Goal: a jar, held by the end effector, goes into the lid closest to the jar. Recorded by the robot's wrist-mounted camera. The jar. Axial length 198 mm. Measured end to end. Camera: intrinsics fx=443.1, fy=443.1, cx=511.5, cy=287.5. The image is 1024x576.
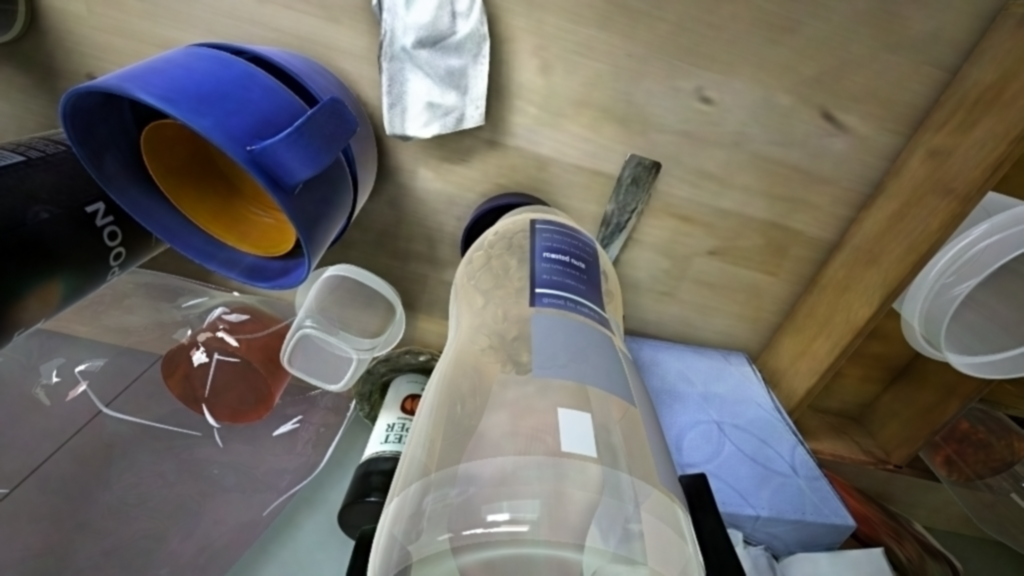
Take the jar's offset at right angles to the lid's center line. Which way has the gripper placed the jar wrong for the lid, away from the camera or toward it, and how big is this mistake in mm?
Toward the camera, 1 mm.

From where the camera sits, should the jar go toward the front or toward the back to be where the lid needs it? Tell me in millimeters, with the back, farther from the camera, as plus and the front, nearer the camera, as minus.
+1 mm

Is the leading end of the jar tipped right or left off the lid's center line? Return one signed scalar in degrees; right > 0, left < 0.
0

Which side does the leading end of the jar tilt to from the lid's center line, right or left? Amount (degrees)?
0°
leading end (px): [535, 253]
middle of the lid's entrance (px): [513, 252]
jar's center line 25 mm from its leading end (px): [535, 272]
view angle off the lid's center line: 26°
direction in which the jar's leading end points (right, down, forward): [0.04, -0.51, 0.86]
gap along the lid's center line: 2 mm
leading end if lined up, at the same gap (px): [513, 254]
